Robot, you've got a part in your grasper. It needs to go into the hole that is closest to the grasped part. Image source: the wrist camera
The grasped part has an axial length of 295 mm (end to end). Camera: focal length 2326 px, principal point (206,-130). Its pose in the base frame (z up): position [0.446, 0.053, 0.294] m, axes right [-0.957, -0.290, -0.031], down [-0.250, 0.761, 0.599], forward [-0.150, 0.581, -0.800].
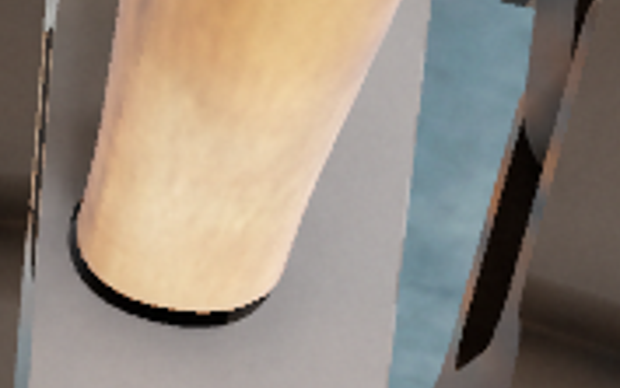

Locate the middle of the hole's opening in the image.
(173,248)
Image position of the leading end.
(181,240)
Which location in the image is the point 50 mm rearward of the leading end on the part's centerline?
(210,126)
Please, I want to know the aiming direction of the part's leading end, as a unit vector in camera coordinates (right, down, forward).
[-0.08, 0.41, 0.91]
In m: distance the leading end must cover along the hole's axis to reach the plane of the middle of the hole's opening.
0.005 m
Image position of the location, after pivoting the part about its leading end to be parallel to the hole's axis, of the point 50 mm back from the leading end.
(279,148)
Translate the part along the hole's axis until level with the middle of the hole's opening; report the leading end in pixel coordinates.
(173,247)
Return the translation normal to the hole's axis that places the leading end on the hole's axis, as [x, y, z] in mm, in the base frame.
[0.0, 0.0, 0.0]
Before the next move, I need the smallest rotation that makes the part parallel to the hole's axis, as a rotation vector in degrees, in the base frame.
[-1, -5, -8]
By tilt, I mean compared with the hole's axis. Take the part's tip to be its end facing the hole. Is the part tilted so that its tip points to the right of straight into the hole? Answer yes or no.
yes
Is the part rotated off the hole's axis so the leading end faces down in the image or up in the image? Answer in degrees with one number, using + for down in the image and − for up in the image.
3
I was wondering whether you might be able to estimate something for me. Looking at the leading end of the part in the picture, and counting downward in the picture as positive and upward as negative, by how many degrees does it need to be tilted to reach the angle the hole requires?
-3°
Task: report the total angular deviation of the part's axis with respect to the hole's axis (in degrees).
10°
